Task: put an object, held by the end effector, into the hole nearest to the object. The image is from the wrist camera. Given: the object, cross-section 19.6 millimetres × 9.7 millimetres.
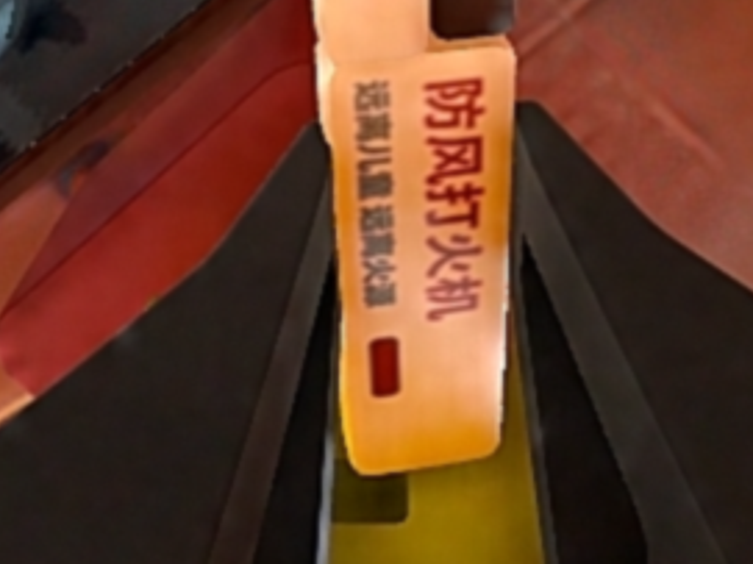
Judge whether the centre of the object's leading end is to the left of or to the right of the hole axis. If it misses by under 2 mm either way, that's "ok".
right
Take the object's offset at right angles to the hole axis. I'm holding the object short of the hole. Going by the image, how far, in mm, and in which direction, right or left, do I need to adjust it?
13.2 mm, left
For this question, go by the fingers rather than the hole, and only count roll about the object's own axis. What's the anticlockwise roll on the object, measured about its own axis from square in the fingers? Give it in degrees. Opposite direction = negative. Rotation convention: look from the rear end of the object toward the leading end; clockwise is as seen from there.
+10.4
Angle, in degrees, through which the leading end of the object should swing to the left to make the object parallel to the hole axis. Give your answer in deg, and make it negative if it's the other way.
+0.7
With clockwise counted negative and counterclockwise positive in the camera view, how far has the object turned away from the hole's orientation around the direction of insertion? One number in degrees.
+10.9°
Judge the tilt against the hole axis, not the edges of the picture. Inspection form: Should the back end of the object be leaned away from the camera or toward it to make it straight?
The back end should be leaned 7.2° away from the camera.
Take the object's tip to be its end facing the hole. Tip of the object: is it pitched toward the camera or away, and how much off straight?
Away, 7.2°
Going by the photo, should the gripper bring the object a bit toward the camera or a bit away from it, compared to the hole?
A bit toward the camera, 7.2 mm.
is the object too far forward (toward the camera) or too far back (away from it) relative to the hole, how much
too far back, 7.2 mm
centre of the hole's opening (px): (320, 489)
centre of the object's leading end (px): (420, 445)
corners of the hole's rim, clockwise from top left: (239, 455), (408, 459), (409, 523), (226, 518)
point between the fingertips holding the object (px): (422, 155)
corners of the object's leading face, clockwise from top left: (344, 429), (480, 409), (498, 459), (356, 482)
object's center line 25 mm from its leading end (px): (418, 314)
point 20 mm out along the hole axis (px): (311, 374)
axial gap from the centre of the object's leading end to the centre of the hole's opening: 1.1 mm
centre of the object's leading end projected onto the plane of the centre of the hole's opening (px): (420, 451)
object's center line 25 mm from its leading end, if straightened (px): (418, 298)
